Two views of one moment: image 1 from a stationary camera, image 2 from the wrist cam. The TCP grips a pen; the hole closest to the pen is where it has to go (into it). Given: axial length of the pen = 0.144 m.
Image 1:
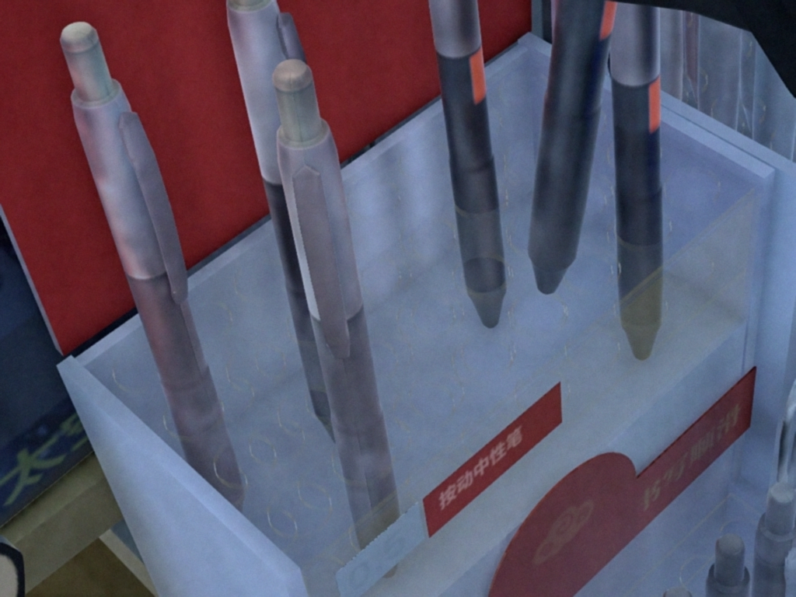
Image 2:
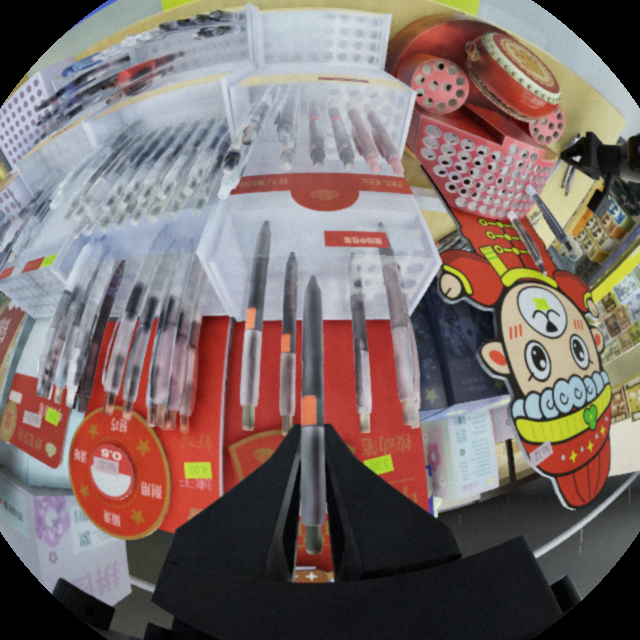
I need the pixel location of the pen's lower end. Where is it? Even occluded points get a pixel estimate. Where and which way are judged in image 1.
(546, 290)
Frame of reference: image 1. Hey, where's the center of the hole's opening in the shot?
(538, 312)
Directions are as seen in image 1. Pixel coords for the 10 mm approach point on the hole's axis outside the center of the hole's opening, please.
(537, 281)
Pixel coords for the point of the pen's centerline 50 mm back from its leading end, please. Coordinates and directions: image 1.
(569, 128)
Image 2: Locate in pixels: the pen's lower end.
(312, 276)
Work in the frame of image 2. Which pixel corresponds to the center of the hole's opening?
(312, 267)
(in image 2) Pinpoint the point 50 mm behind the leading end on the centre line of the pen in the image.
(312, 348)
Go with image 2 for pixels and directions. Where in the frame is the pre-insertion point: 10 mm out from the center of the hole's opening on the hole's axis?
(313, 280)
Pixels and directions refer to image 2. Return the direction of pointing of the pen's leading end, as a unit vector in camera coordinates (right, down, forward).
[-0.01, -0.80, 0.59]
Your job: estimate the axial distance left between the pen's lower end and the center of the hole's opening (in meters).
0.009 m
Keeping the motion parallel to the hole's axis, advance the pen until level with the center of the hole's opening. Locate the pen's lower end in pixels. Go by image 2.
(312, 265)
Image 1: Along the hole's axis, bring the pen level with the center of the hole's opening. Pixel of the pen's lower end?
(547, 317)
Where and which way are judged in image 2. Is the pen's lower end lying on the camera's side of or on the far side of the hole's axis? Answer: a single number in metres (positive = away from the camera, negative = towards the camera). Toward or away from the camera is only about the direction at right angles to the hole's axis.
-0.003
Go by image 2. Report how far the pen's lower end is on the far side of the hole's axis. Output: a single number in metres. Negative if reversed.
-0.003
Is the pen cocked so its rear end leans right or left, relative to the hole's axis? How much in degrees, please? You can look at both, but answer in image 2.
left, 1°
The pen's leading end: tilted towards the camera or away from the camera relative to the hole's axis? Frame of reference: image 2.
away
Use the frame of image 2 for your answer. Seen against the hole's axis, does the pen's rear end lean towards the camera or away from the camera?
towards
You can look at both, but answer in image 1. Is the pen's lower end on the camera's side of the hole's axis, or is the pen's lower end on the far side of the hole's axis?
camera's side
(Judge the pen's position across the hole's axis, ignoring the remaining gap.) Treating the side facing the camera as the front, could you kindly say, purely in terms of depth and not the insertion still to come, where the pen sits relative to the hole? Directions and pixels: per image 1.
In front of it
